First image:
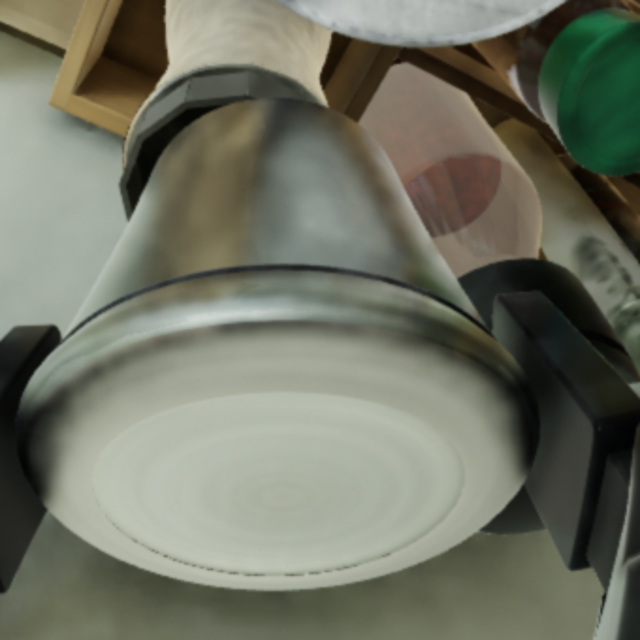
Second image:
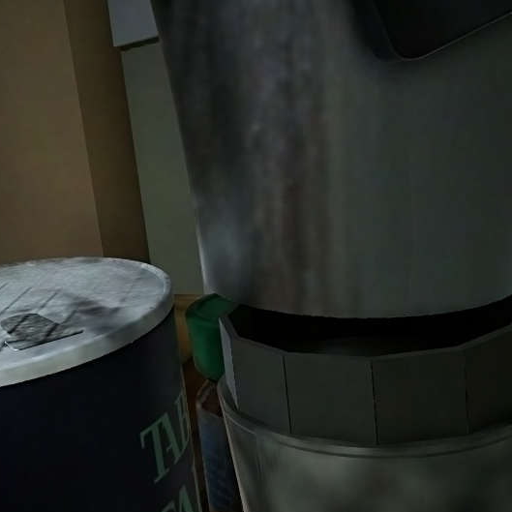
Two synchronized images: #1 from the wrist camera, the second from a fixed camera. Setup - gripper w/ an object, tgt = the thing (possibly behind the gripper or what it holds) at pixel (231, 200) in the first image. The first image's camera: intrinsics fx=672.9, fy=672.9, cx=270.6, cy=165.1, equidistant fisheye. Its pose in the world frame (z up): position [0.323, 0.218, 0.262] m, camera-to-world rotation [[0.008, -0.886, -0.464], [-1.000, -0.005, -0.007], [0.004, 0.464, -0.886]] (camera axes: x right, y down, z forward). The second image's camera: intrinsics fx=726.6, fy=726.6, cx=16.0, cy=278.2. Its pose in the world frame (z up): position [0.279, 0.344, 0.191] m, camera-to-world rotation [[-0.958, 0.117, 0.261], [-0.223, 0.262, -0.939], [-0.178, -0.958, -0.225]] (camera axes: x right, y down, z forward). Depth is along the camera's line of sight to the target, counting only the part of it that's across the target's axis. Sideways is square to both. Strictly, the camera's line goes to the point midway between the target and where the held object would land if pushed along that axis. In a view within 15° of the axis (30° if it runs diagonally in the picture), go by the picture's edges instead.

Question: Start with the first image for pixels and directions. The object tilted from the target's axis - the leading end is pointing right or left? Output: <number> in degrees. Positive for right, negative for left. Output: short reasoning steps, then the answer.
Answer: Leading end at (273,211)
50 mm back along its center line: (277,431)
If it were straight, that would be at (276,414)
The difference has a component of 2.7 px right
At about 7.7 px/mm, that's 2.7 / 7.7 = 0.4 mm
Its tail end leans asin(0.4 / 50) = 0° that way
Final answer: 0
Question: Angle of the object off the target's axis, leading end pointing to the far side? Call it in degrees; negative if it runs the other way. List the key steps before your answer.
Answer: If it were straight, the object would be seen about 32° from end-on
It's seen about 36° from end-on
Its tail end leans 36 - 32 = 4° to the far side, so its leading end points to the near side
Final answer: -4
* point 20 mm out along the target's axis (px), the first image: (226,261)
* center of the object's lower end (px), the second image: (351,274)
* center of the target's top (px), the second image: (361,308)
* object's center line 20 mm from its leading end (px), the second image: (351,154)
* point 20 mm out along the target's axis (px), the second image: (351,183)
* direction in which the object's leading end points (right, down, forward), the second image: [0.11, 0.96, 0.24]
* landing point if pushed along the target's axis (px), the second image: (352,293)
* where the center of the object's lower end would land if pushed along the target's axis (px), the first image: (273,202)
